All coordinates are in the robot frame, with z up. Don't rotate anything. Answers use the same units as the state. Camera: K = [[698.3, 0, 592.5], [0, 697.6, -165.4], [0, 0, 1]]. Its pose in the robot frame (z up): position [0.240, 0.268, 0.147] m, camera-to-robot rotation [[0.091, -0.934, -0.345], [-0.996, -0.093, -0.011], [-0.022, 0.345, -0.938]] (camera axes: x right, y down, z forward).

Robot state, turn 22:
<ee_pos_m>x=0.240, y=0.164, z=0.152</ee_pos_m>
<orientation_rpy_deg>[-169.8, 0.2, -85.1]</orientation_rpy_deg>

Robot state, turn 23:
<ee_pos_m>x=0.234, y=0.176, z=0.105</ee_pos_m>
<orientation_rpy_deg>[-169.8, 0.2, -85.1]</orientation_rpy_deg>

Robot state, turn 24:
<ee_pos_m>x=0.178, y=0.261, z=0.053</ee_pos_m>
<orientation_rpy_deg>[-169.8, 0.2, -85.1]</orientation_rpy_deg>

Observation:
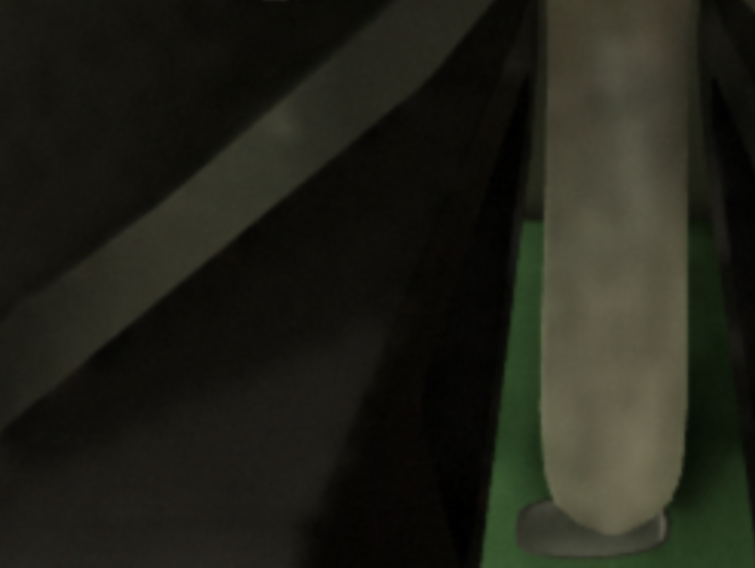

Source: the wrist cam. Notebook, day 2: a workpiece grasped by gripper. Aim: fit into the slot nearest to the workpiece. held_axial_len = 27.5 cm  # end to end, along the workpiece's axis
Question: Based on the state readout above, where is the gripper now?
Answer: x=0.178, y=0.261, z=0.053
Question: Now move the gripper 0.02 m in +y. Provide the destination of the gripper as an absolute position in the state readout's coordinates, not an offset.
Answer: x=0.178, y=0.281, z=0.053
